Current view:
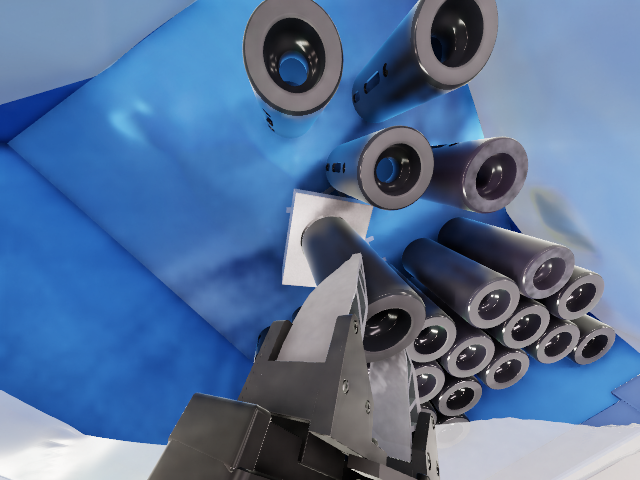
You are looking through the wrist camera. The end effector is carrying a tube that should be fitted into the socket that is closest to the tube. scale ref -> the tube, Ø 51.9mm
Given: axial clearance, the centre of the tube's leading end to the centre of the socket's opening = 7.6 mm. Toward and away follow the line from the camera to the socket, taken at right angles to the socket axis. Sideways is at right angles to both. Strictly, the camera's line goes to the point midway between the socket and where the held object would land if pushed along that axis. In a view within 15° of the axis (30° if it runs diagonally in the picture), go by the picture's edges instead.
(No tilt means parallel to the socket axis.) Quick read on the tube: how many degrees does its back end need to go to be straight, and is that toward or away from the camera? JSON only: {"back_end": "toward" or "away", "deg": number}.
{"back_end": "toward", "deg": 9}
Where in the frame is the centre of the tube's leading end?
(328, 241)
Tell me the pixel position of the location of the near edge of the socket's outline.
(314, 218)
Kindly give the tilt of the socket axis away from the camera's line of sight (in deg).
22
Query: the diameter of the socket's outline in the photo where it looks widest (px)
55
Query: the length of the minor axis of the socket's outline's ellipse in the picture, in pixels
50
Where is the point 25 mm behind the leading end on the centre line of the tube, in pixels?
(335, 253)
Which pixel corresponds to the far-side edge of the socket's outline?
(340, 262)
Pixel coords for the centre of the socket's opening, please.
(327, 241)
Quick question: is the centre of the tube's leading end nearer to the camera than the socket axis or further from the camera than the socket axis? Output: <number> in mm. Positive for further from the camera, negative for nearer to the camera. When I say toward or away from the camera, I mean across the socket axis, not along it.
-3.3
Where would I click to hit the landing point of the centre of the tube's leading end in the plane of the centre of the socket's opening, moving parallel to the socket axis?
(326, 238)
